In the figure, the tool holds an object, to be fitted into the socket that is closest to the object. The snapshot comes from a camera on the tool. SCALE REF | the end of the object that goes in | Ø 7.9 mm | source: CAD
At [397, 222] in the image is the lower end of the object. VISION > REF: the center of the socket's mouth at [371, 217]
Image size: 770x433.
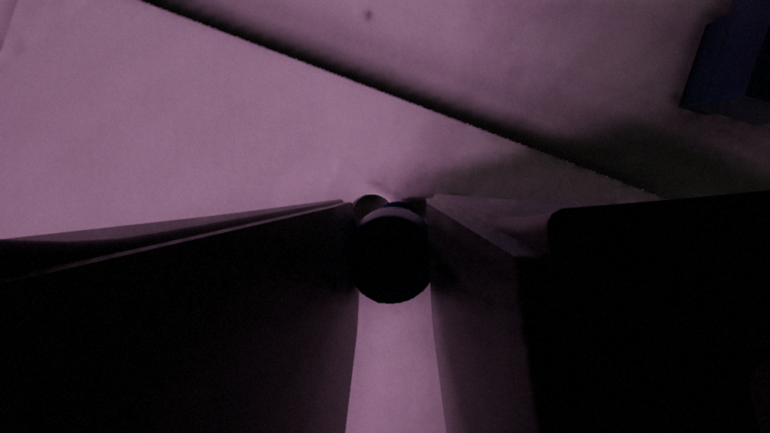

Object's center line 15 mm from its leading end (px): [393, 240]
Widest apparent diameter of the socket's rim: 47 px
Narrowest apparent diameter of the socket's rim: 46 px
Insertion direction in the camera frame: [0.01, -0.06, 1.00]
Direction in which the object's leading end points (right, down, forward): [0.05, -0.17, 0.98]
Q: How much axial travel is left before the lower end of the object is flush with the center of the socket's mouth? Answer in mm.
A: Hard to tell from nearly end-on: about 0 to 9 mm. A look from the side would help.
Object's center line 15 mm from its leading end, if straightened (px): [397, 229]
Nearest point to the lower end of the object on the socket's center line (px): [371, 219]
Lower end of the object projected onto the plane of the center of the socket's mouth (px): [397, 221]
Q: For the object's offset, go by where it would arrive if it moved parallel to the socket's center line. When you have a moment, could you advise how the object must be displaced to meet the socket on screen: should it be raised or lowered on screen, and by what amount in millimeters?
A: Raised, 1 mm
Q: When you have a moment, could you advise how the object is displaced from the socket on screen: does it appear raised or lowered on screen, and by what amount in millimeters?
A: Lowered, 1 mm
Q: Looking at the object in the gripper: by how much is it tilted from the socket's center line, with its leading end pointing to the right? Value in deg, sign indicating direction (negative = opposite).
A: 2
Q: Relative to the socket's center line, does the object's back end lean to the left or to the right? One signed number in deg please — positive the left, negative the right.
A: 2
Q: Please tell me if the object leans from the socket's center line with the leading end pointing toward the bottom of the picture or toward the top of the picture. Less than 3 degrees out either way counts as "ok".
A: Up
